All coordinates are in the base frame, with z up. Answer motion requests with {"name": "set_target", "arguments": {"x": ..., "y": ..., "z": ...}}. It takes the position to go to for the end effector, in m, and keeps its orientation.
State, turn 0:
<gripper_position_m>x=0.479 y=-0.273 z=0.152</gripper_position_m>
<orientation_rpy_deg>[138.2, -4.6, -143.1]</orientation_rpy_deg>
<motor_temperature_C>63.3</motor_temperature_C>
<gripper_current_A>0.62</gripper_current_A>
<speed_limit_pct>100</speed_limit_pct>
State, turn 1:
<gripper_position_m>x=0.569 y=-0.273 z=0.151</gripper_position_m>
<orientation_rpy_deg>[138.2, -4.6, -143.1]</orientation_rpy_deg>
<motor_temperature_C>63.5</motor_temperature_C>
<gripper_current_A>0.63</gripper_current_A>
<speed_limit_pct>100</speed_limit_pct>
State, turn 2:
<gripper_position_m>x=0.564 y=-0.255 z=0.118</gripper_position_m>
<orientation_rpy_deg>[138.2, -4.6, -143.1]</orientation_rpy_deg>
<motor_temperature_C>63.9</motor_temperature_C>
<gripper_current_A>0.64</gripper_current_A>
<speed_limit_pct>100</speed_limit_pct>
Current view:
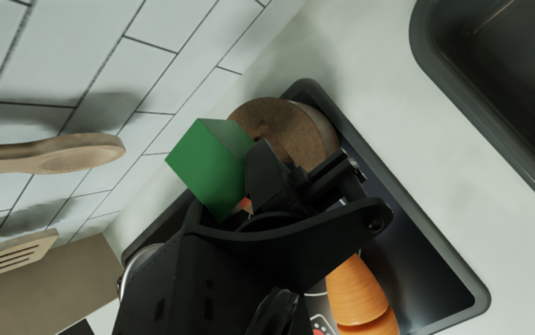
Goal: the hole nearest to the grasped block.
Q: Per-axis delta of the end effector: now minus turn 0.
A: x=0.085 y=0.018 z=-0.034
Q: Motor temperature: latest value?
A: 63.9 C
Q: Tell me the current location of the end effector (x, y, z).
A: x=0.564 y=-0.255 z=0.118
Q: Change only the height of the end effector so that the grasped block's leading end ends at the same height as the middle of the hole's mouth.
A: {"name": "set_target", "arguments": {"x": 0.564, "y": -0.255, "z": 0.091}}
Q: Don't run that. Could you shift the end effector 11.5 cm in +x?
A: {"name": "set_target", "arguments": {"x": 0.679, "y": -0.255, "z": 0.118}}
